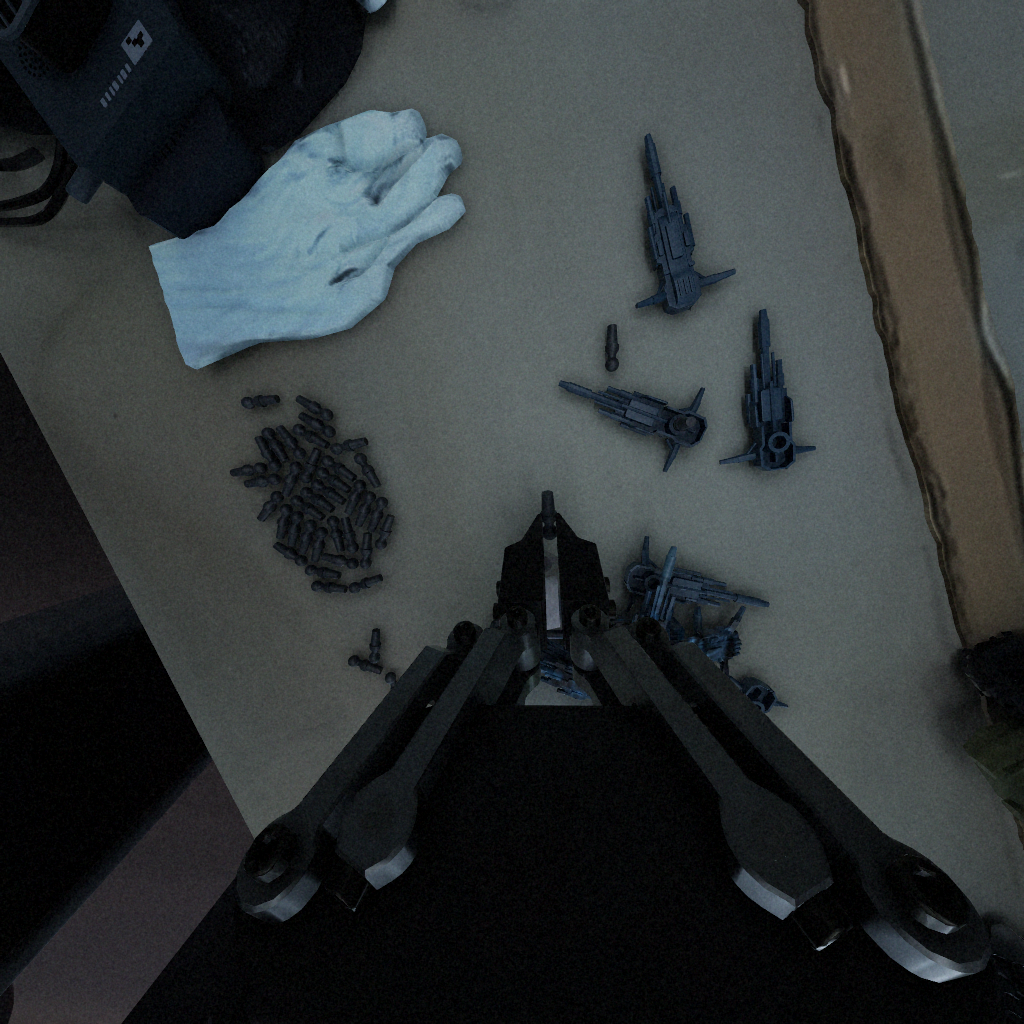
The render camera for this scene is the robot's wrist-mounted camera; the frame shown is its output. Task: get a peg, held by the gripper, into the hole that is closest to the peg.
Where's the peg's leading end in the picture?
x=550, y=538
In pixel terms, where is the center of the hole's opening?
x=538, y=564
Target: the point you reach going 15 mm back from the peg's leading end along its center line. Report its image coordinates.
x=548, y=509
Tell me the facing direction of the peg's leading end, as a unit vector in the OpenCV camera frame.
[0.11, 0.87, 0.49]
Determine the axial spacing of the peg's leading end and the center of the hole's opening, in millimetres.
11.5
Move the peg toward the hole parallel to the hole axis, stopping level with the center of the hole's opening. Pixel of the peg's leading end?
x=551, y=559
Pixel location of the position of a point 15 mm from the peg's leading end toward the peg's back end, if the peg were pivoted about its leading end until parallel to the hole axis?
x=548, y=510
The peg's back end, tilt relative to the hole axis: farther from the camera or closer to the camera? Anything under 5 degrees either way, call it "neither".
neither
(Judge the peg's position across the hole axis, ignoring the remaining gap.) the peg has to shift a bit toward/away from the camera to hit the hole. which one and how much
toward, 3.1 mm
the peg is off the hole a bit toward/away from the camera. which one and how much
away, 3.1 mm
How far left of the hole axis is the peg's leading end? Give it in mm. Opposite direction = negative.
-6.2
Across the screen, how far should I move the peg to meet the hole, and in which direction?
6.2 mm to the left
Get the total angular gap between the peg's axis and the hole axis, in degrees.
1
